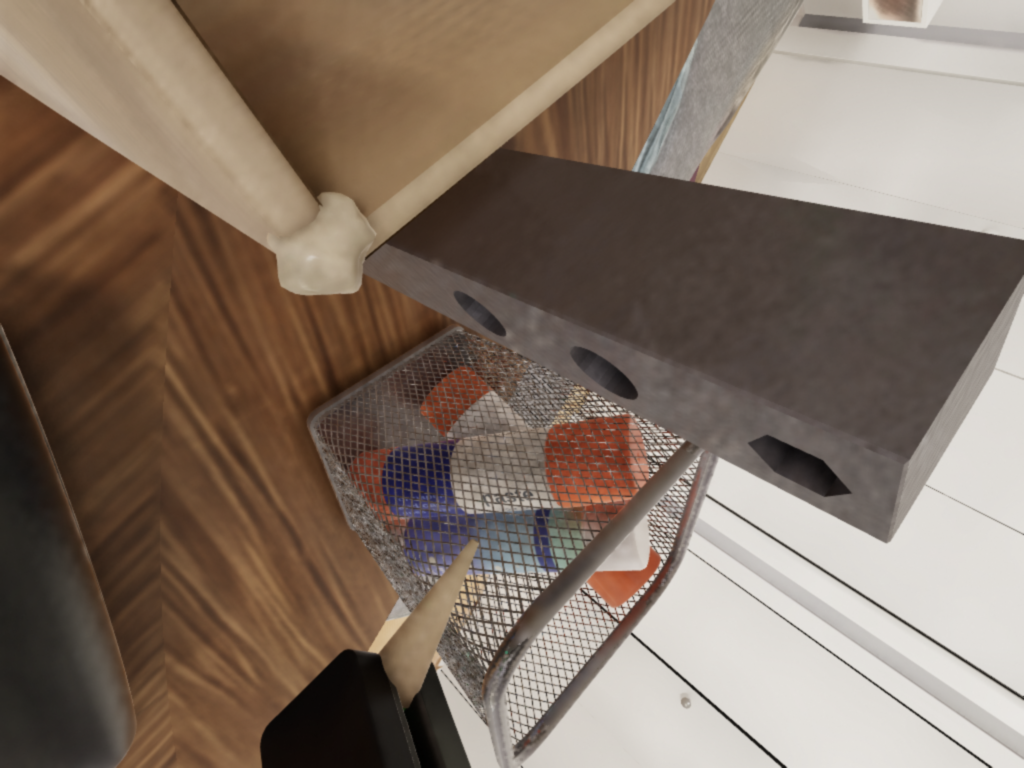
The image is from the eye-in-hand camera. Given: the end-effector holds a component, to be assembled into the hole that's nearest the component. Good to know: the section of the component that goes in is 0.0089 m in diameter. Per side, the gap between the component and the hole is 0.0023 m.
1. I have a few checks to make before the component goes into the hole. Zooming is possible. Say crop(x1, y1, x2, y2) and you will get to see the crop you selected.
crop(300, 278, 790, 768)
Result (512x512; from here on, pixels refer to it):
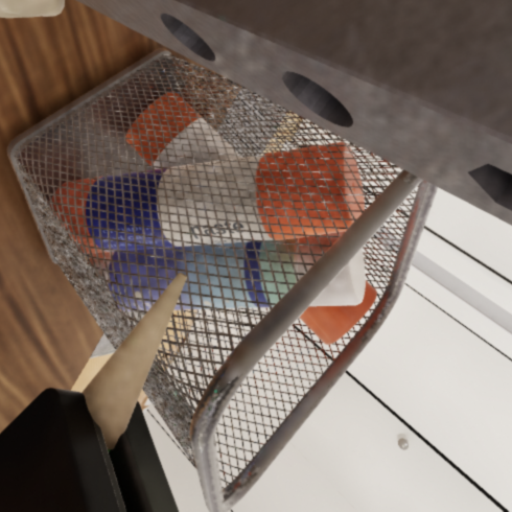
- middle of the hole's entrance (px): x=316, y=99
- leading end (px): x=183, y=274
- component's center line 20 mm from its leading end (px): x=111, y=396
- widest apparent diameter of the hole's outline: 87 px
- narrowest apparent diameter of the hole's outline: 25 px
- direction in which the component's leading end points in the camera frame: [0.51, -0.85, 0.11]
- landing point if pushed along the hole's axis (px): x=315, y=102
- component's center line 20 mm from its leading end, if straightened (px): x=95, y=389
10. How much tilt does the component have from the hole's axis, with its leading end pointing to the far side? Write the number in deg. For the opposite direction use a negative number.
-5
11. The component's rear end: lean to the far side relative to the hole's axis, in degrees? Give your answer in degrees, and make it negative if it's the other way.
5
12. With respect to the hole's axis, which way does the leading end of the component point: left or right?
left
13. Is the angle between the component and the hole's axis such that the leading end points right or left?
left
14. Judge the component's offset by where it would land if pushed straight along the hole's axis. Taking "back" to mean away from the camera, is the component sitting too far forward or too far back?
too far back
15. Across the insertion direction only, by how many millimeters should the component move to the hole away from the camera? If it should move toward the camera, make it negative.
-1.6 mm
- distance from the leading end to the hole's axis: 1.6 mm
